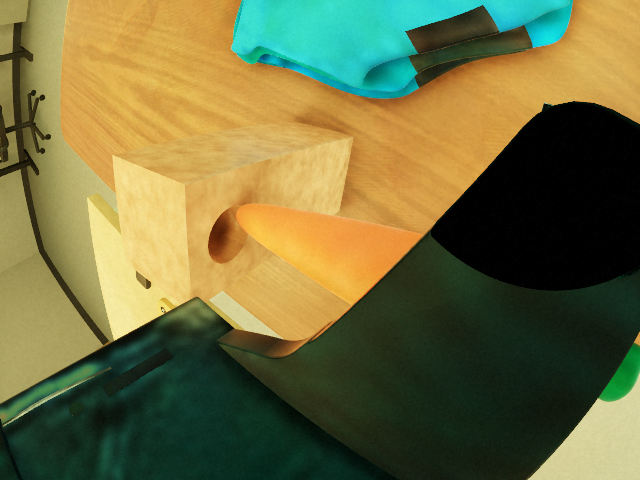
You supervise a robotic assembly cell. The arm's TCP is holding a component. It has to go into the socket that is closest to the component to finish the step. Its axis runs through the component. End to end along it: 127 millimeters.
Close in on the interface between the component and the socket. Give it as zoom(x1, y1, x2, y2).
zoom(130, 70, 420, 360)
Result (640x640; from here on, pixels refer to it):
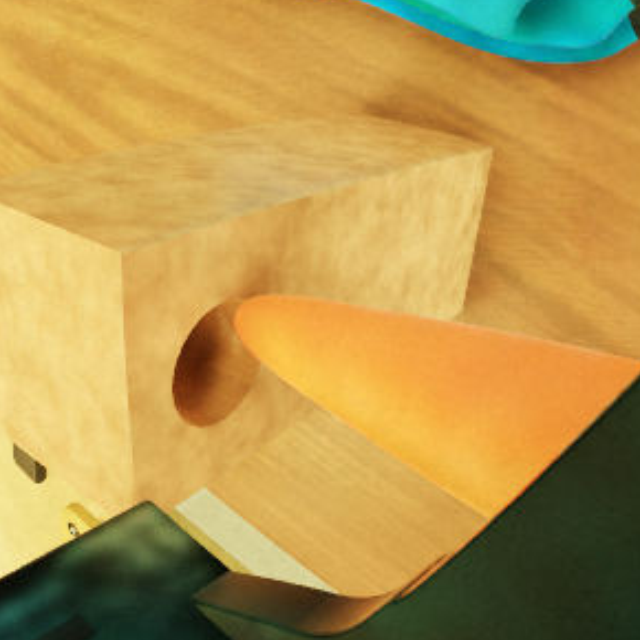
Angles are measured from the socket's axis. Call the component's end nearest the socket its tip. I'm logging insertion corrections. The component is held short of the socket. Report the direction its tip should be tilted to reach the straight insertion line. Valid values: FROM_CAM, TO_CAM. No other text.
FROM_CAM
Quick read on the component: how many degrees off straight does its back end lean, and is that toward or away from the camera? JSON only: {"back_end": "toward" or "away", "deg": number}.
{"back_end": "away", "deg": 2.9}
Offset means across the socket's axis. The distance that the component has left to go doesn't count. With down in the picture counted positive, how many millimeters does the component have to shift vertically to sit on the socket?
7.4 mm
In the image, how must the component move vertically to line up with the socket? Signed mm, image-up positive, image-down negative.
-7.4 mm
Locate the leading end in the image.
(239, 313)
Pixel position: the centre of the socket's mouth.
(221, 364)
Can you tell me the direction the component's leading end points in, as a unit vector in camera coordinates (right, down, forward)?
[-0.88, -0.36, 0.31]
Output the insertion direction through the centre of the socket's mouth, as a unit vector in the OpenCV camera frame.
[-0.86, -0.35, 0.36]
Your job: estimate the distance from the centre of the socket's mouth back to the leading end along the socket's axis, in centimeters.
0.00 cm
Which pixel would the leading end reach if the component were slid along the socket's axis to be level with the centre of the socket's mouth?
(239, 313)
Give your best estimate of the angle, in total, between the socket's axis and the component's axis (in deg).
2.9 degrees
